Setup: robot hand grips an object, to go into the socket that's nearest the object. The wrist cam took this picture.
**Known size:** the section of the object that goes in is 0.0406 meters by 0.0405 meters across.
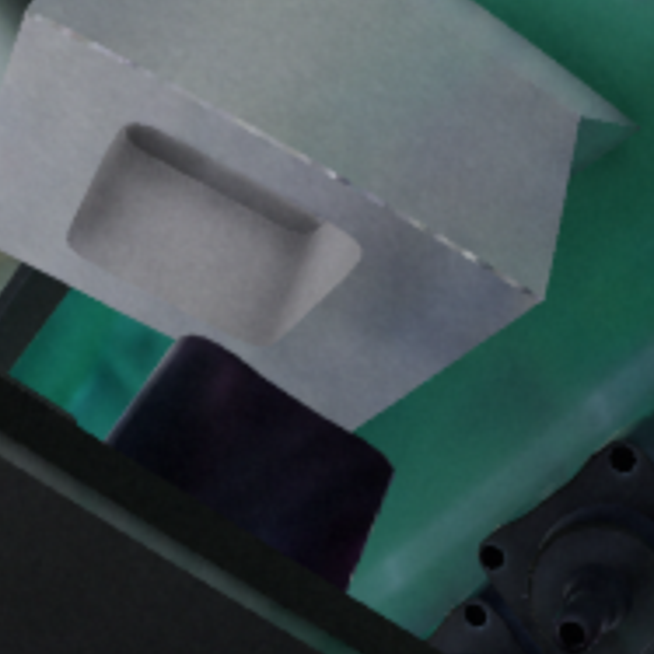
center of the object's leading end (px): (254, 438)
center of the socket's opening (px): (203, 246)
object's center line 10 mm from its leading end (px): (225, 488)
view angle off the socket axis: 55.2°
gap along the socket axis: 30 mm
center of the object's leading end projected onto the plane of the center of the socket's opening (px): (309, 291)
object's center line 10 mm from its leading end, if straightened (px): (233, 492)
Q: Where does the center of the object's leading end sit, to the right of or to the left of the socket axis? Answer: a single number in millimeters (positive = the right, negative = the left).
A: 20
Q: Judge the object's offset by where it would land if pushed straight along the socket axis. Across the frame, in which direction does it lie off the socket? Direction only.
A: right
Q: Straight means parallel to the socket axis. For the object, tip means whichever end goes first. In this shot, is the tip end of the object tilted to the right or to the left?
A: It's tilted to the right.
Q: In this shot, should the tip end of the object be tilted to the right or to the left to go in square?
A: It should be tilted to the left.
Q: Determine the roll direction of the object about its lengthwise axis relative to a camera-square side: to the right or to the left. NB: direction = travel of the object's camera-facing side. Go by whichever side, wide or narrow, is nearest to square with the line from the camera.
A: right
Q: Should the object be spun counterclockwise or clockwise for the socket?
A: Clockwise
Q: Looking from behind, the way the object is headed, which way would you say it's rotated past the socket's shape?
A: Counterclockwise.
